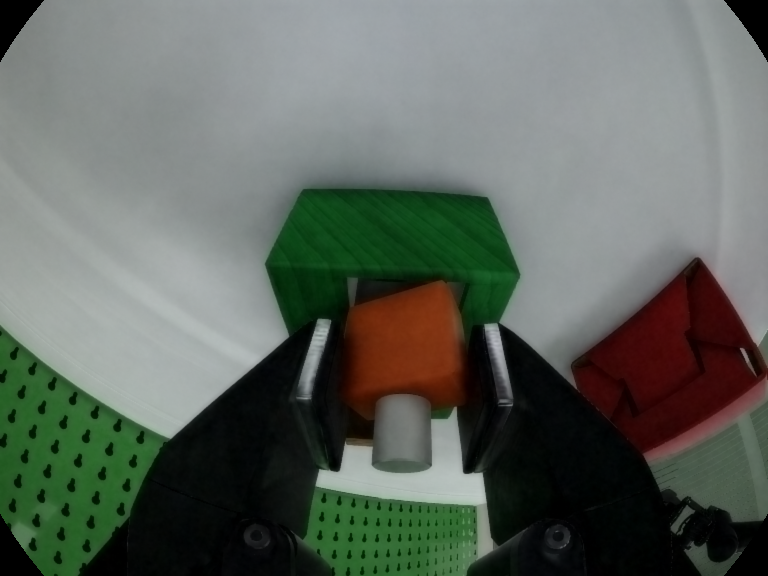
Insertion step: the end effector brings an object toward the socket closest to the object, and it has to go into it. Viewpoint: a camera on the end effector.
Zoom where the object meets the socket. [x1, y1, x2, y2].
[240, 220, 520, 500]
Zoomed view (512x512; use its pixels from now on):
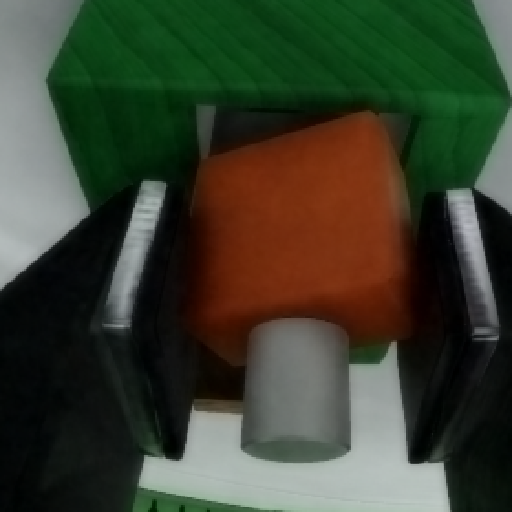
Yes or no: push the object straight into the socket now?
No. Swing the object's tail end 3° to the far side, pivoting on its leading end. Roll it 27° clockwise, as seen from its tail end. Then guide it straight in.
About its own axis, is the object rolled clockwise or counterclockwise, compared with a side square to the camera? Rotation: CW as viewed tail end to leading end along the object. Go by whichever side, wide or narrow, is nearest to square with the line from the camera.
Counterclockwise
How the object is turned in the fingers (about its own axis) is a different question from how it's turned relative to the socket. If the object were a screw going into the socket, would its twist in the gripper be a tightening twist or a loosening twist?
It would be a loosening twist of 25 degrees.
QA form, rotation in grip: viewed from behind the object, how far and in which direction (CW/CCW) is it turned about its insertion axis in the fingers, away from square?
25° CCW
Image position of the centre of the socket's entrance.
x=300, y=158
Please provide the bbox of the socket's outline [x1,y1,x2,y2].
[191, 107, 416, 201]
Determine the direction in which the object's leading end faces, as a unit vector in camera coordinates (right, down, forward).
[0.05, -0.69, 0.73]
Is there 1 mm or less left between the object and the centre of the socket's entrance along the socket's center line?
Yes
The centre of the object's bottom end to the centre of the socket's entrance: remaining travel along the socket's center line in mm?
0.6 mm
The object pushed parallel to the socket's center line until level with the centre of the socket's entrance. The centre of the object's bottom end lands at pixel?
x=300, y=158
